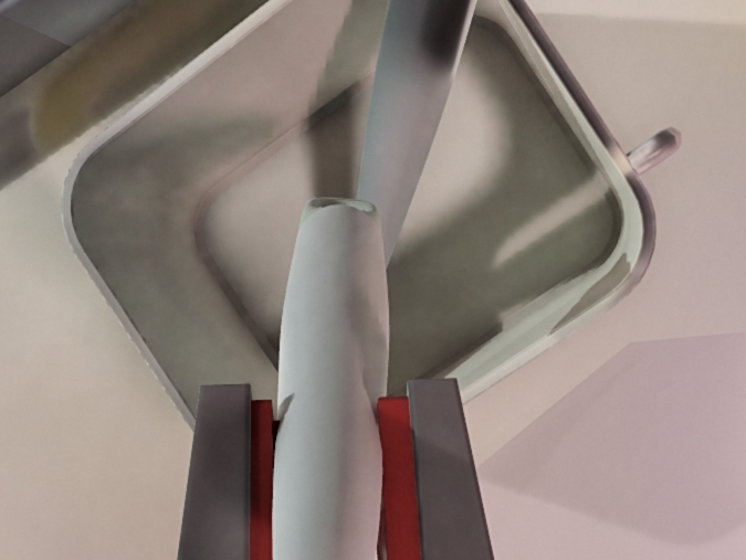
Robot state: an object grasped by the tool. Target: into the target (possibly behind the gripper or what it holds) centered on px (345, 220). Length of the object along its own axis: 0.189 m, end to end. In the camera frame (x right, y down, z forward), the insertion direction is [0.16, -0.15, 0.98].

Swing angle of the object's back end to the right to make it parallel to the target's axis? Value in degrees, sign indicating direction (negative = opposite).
-10

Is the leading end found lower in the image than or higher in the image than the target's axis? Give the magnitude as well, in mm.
higher, 1.1 mm

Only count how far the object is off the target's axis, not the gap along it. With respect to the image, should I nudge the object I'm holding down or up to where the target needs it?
down

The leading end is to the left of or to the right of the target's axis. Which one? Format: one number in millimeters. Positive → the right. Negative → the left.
-0.3

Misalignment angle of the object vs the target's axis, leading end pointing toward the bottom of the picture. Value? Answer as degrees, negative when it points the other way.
-14

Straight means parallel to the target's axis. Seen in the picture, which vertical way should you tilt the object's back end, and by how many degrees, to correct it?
Up, 14°
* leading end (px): [341, 213]
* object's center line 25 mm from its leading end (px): [339, 248]
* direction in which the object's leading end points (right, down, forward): [-0.02, -0.38, 0.93]

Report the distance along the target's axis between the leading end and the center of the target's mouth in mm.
Unclear from nearly end-on: roughly 0 to 11 mm. A side view would settle it.
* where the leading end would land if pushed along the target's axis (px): [344, 214]
